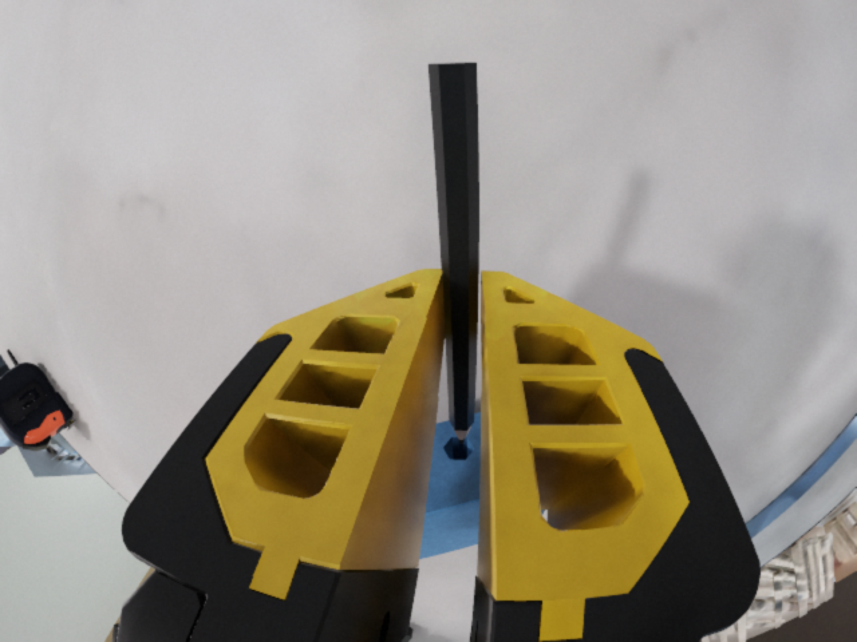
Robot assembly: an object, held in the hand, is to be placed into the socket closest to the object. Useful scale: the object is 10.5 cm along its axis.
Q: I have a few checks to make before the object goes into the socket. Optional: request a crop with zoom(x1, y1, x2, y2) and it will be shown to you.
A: zoom(400, 360, 540, 500)
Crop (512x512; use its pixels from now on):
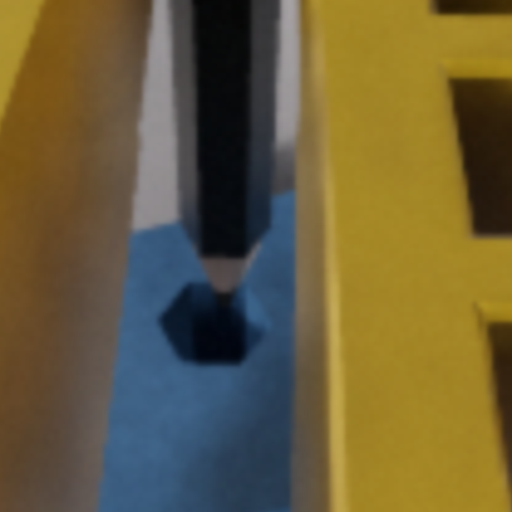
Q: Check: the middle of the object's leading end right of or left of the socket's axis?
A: Right
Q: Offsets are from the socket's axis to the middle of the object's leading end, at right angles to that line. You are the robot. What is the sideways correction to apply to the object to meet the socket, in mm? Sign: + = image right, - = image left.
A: -1 mm
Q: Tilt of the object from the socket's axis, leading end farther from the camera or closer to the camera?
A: Farther
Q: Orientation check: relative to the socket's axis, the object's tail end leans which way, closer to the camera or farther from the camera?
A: Closer
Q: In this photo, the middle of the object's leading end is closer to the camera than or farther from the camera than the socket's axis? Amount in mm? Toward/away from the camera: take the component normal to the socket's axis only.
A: 0 mm
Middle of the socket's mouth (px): (214, 322)
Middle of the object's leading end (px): (224, 303)
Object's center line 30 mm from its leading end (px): (225, 95)
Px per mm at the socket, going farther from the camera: 9.3
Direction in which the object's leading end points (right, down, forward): [0.07, 0.75, 0.66]
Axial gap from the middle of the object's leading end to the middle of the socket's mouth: 2 mm
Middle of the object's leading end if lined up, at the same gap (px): (213, 308)
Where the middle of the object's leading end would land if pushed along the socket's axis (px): (225, 317)
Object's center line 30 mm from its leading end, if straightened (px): (218, 81)
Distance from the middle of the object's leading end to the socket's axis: 1 mm
